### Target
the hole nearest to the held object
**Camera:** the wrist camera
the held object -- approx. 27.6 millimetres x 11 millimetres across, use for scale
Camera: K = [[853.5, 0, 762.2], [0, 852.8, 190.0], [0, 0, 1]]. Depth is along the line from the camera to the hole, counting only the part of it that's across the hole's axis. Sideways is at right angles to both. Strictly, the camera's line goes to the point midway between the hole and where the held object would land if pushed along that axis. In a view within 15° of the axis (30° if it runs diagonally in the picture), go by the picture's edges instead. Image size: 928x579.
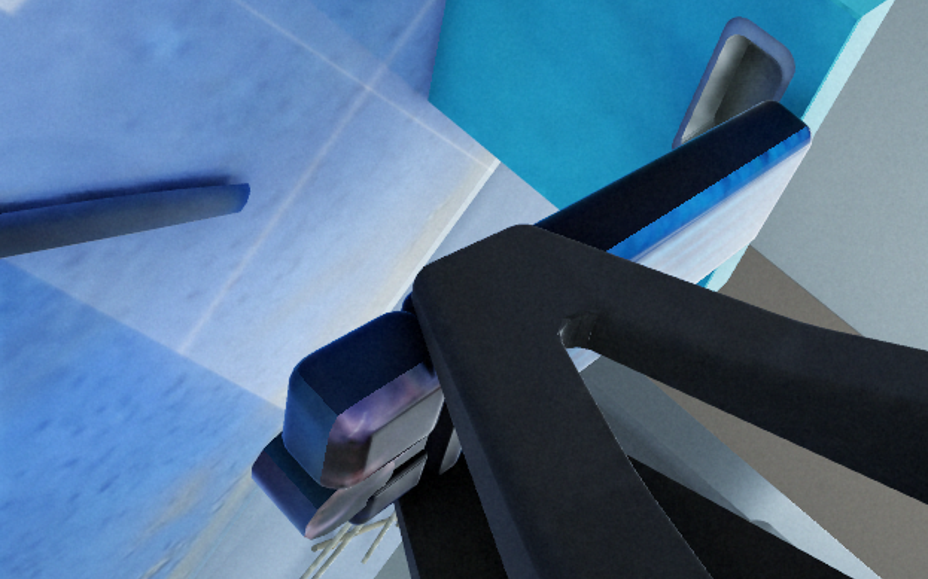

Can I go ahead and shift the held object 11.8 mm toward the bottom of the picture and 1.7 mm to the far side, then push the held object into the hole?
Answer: No. That move goes the wrong way. Swing the held object's back end 4° toward the bottom of the picture, pivoting on its leading end. Shift the held object 11.8 mm toward the top of the picture and 1.7 mm to the far side. Then guide it straight in.

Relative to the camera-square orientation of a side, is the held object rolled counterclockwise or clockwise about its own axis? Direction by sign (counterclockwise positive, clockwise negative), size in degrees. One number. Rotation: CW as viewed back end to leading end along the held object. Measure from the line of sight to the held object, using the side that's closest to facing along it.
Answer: 22

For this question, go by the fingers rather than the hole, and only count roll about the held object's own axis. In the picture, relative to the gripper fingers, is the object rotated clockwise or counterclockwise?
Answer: It's rotated clockwise.

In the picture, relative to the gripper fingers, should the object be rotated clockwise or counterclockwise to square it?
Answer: It should be rotated counterclockwise.
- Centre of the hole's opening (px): [729, 110]
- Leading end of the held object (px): [764, 169]
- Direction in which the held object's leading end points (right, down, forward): [0.52, -0.36, 0.77]
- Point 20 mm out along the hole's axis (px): [662, 156]
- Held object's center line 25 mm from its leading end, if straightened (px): [681, 237]
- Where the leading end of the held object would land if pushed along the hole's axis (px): [775, 160]
